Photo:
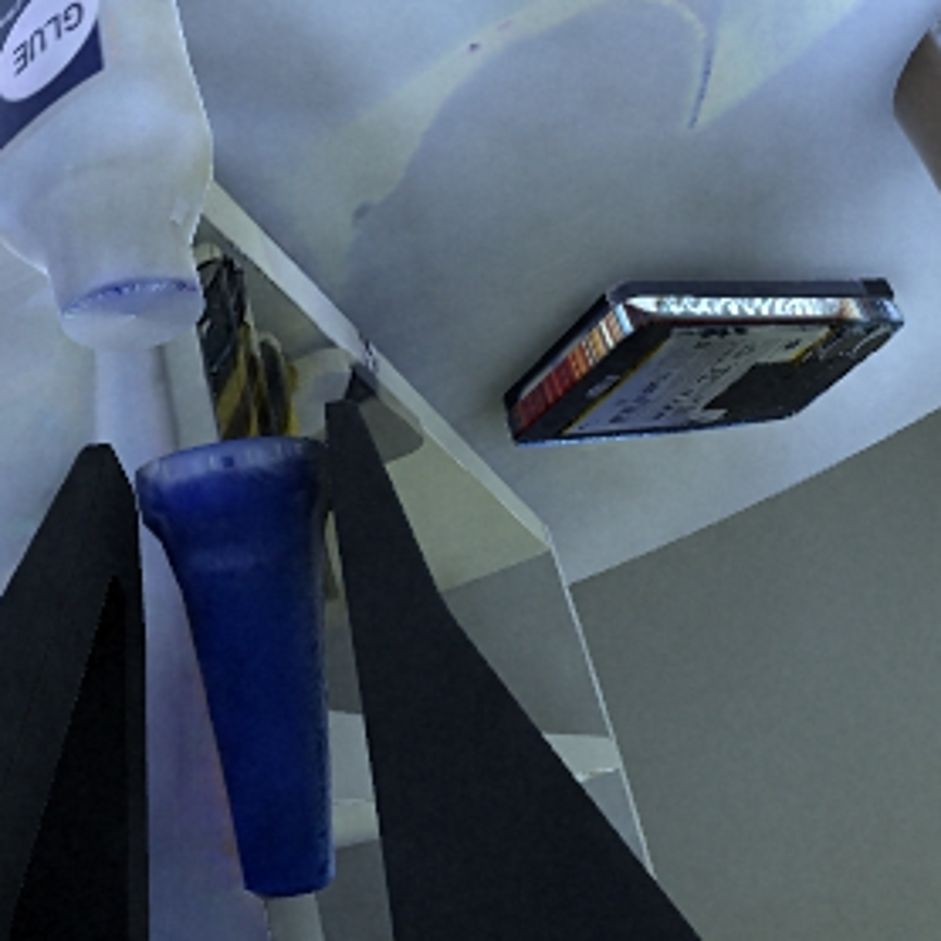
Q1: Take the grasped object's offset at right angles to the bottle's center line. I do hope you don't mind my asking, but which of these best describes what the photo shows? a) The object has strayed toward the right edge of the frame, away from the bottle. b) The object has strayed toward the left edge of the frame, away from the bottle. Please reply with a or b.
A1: a
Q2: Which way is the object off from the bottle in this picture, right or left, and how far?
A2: Right, 8.6 mm
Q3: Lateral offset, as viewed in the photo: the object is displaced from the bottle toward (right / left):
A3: Right
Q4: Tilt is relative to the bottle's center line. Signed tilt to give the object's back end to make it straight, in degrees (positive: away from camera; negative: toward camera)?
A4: -9°
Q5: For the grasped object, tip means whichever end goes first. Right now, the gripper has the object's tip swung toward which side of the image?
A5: Right
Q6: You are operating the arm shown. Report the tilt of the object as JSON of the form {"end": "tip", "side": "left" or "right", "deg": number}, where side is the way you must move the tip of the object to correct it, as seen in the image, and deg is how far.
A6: {"end": "tip", "side": "left", "deg": 2}
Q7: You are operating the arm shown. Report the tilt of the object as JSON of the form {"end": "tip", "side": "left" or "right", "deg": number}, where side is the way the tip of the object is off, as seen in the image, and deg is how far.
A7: {"end": "tip", "side": "right", "deg": 2}
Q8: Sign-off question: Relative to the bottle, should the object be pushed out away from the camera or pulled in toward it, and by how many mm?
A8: In toward the camera, 3.2 mm
